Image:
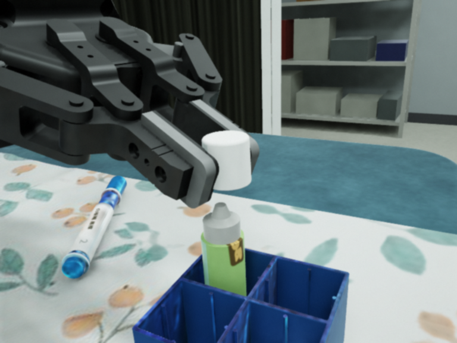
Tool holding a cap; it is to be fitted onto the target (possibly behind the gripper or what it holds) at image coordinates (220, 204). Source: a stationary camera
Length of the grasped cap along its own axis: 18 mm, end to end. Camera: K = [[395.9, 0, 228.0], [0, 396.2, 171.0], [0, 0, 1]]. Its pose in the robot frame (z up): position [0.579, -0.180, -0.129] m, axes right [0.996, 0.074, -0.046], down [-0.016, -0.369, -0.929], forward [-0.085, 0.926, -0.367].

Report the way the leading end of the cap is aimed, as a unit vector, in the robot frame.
[0.02, -0.01, -1.00]
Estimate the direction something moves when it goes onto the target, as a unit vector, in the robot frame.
[0.00, 0.00, -1.00]
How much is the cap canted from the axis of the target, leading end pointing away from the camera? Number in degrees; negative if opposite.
-1
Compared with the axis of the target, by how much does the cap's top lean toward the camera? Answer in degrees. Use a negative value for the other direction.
-1
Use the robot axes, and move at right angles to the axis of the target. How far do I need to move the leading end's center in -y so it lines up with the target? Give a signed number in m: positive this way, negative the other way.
0.000
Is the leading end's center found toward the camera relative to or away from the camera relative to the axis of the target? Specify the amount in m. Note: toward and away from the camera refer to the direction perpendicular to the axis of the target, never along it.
toward, 0.001 m
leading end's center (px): [228, 181]
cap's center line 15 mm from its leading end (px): [225, 144]
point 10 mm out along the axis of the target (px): [219, 181]
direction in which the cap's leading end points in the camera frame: [0.06, 0.93, 0.35]
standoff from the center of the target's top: 0.010 m
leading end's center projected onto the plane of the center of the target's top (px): [229, 204]
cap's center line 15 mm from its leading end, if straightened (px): [226, 144]
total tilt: 1 degree
